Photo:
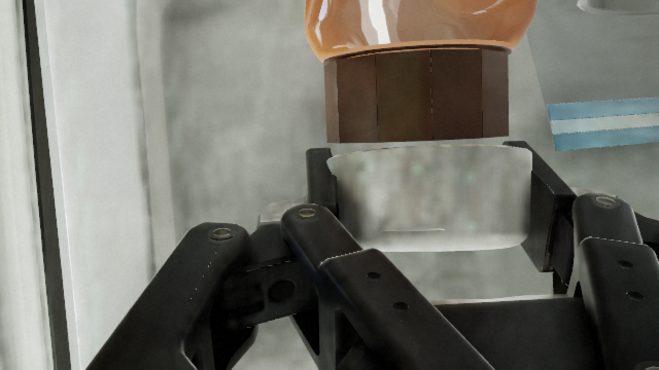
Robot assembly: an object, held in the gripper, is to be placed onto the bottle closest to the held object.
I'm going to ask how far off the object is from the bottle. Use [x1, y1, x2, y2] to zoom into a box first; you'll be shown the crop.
[250, 30, 590, 370]
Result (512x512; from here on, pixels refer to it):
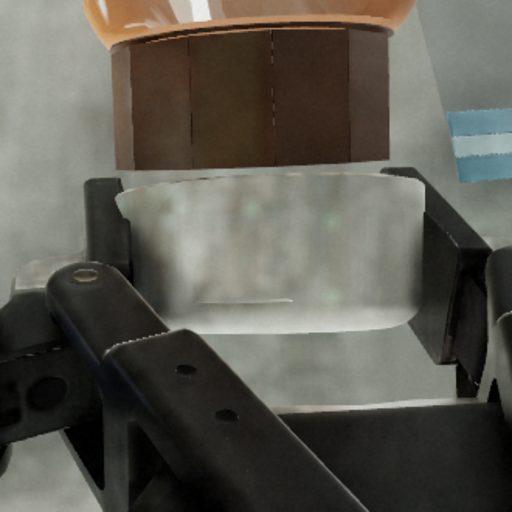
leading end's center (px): (265, 192)
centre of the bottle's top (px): (250, 165)
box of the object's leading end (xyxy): [115, 172, 423, 206]
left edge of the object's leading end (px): (116, 198)
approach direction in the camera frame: [-0.04, -0.99, -0.11]
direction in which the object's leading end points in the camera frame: [-0.02, -1.00, 0.06]
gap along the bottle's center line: 5 mm
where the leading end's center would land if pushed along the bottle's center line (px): (264, 164)

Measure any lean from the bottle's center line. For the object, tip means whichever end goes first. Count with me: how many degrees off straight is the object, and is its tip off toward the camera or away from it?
10 degrees, away from the camera.

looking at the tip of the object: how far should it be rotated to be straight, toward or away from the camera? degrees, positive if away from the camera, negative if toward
-10°

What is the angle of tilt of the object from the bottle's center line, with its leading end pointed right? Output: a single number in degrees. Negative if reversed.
0

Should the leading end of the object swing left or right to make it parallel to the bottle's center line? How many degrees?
0 deg

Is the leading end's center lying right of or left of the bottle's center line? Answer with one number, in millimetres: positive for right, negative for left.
3

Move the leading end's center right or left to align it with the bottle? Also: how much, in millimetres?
left, 3 mm
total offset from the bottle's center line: 3 mm
